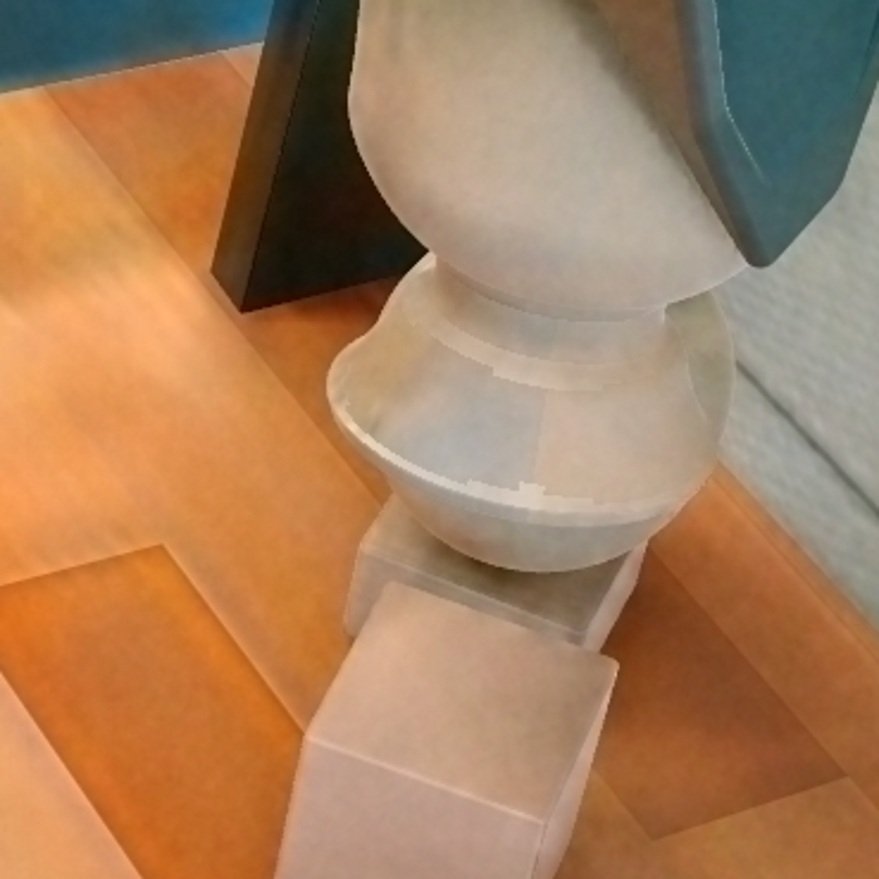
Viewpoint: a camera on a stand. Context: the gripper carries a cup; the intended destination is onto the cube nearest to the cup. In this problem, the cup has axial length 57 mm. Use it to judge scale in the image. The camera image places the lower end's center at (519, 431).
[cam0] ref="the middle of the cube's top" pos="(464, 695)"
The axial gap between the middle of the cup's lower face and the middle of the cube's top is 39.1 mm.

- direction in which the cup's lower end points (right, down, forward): [-0.18, 0.86, 0.47]
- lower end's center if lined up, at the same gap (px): (530, 427)
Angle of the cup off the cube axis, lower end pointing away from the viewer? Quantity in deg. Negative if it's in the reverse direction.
-11
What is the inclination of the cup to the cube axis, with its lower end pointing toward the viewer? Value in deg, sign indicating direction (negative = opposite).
11
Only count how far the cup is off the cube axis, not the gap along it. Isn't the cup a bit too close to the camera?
Yes
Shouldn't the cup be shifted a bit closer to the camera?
No
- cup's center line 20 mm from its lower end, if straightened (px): (556, 279)
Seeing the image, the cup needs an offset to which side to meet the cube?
The right
